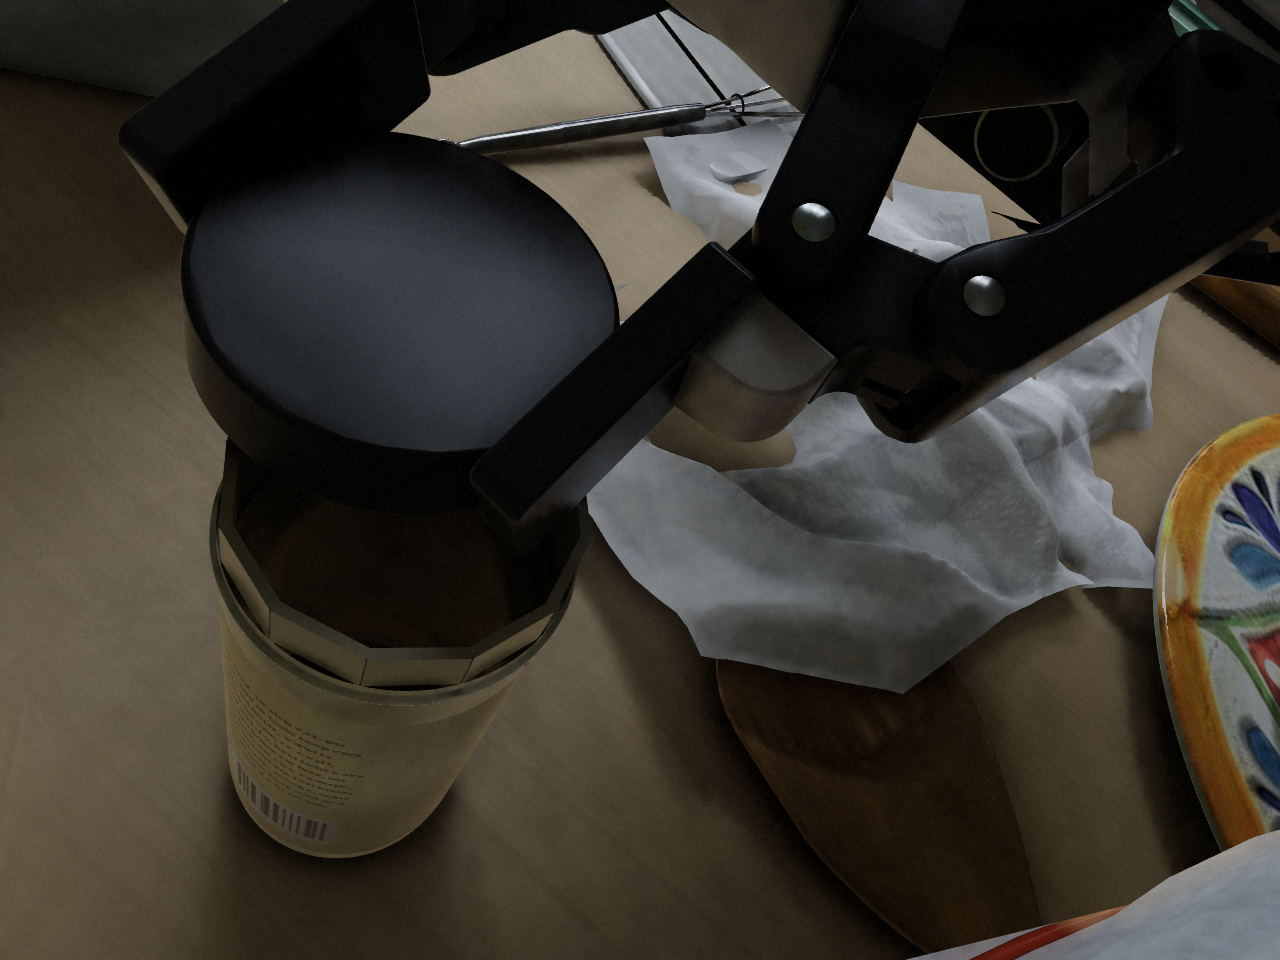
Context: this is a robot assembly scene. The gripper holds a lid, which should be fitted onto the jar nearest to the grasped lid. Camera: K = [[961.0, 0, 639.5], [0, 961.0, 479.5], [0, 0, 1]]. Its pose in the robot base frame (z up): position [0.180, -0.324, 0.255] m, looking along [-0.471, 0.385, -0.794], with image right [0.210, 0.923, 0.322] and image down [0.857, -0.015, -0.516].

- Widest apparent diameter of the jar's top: 370 px
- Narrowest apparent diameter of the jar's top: 308 px
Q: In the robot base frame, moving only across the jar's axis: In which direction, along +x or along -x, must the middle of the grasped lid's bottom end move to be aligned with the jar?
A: +x
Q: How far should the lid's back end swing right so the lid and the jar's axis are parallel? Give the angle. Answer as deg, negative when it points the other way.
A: 0.0
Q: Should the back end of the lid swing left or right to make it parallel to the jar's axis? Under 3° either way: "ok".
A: ok
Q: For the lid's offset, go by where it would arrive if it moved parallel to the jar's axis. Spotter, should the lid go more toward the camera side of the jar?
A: Yes
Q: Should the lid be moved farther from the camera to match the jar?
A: No
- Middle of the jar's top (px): [416, 490]
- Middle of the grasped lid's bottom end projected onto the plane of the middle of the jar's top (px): [399, 364]
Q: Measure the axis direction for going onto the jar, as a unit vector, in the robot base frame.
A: [0.00, 0.00, -1.00]
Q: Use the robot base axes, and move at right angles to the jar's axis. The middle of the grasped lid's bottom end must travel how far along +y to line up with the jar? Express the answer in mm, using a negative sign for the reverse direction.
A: 0
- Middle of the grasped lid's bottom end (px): [404, 340]
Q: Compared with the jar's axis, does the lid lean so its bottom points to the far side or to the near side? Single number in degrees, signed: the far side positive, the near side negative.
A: 0.3
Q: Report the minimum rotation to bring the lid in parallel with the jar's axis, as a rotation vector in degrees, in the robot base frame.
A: [0, 0, 0]
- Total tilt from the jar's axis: 0.3°
